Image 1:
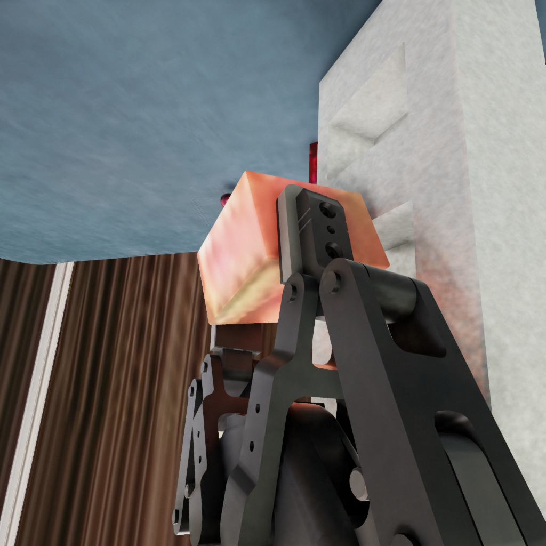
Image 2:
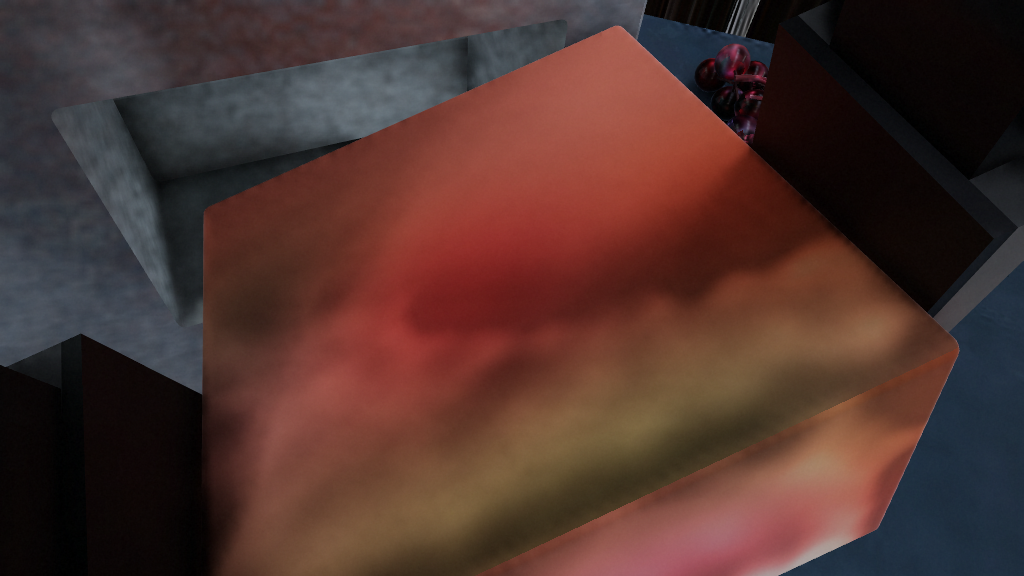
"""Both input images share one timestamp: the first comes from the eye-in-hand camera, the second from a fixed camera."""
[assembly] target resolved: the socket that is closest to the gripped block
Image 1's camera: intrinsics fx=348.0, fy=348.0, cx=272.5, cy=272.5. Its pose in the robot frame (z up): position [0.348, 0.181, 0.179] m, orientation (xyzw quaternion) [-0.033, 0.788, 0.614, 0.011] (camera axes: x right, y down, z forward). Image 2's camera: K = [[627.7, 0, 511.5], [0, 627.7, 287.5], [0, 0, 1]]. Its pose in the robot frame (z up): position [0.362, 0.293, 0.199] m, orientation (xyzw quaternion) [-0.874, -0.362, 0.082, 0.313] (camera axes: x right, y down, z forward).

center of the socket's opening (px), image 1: (362, 267)
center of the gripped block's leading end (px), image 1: (334, 262)
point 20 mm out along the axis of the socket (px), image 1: (324, 259)
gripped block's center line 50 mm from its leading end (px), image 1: (239, 258)
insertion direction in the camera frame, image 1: [0.91, 0.15, 0.39]
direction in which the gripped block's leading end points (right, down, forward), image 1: [0.85, 0.02, 0.52]
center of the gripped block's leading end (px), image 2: (457, 213)
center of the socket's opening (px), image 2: (360, 185)
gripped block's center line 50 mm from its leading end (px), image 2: (594, 523)
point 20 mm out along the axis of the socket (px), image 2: (406, 289)
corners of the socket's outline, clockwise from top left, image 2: (45, 110), (569, 17), (536, 226), (180, 329)
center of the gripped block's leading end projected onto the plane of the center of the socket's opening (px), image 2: (442, 185)
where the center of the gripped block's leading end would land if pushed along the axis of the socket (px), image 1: (346, 264)

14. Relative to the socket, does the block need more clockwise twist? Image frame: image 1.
Yes.

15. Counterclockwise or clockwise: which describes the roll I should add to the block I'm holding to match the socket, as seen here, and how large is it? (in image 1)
Clockwise, 17°.

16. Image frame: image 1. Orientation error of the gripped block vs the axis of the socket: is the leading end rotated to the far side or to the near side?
far side

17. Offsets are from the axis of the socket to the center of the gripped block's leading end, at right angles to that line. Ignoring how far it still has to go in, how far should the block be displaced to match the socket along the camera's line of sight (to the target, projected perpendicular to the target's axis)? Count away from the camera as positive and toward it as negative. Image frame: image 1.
-13.0 mm

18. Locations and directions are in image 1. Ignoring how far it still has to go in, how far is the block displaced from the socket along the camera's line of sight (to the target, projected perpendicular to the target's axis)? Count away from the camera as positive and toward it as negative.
+13.0 mm

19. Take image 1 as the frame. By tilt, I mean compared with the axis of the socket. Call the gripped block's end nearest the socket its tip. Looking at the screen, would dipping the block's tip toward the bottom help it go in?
Yes
